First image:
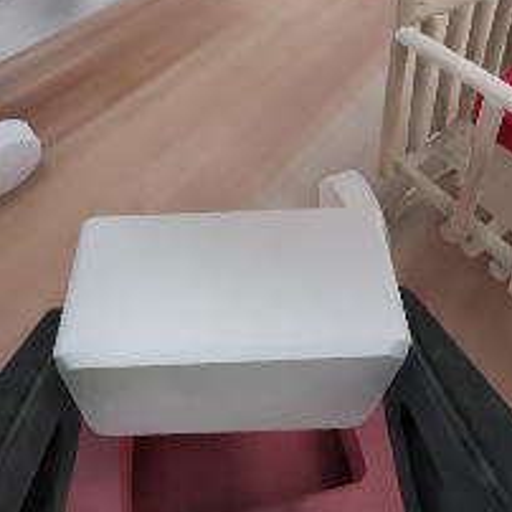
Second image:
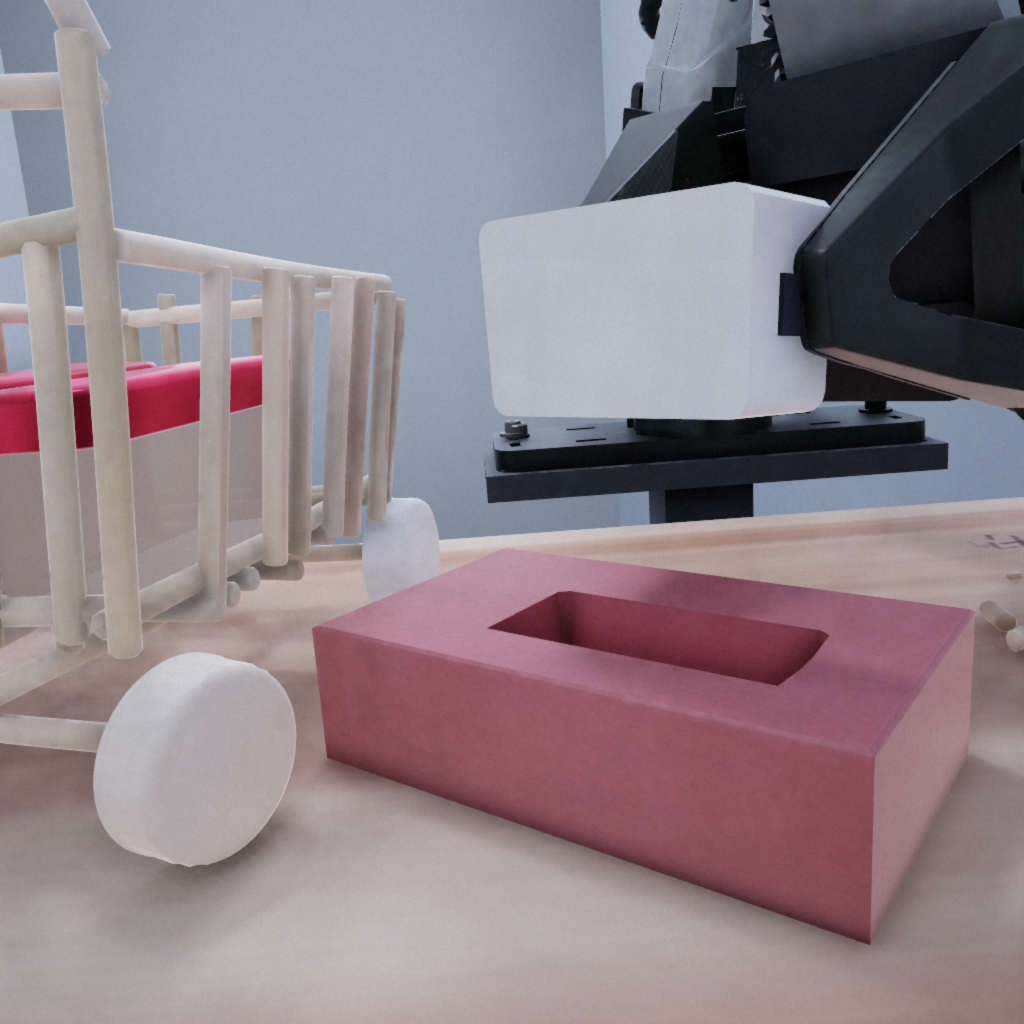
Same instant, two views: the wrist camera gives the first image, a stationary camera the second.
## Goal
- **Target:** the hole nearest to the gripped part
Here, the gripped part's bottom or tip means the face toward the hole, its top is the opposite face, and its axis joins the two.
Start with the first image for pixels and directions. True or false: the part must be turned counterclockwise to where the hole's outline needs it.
True
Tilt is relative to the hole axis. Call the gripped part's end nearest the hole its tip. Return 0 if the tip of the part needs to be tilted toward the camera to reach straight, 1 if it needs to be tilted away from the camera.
0
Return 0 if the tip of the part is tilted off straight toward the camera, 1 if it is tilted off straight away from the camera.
1
